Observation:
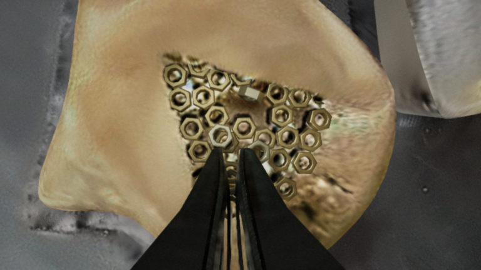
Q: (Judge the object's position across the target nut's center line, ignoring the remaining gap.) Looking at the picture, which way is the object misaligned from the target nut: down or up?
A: Down
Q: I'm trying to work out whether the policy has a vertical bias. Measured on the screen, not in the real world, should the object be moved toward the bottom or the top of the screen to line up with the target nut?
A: Top
